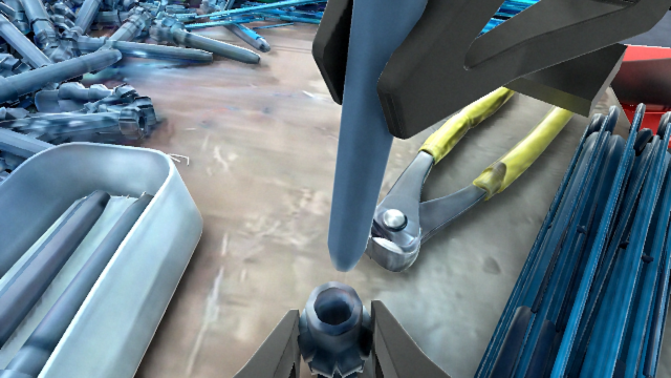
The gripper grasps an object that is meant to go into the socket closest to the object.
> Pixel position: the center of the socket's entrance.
x=334, y=305

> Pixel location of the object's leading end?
x=343, y=261

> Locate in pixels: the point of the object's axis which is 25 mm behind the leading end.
x=355, y=196

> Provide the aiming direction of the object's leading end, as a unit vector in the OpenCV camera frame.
[-0.09, 0.72, 0.68]

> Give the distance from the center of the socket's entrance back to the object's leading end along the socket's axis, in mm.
4.7

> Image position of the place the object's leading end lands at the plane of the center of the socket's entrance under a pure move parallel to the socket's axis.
x=343, y=270

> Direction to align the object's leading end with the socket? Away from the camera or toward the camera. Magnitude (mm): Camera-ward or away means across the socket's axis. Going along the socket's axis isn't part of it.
10.3 mm toward

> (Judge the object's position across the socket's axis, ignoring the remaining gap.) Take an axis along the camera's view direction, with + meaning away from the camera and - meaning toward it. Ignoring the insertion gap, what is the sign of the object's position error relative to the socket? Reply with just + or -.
+

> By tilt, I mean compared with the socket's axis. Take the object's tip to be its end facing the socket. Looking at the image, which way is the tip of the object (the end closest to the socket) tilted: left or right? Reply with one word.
left

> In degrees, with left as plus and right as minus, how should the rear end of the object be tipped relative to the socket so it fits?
+6°

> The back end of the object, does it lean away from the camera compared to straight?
Yes

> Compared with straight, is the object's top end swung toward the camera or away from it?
The top end is swung away from the camera.
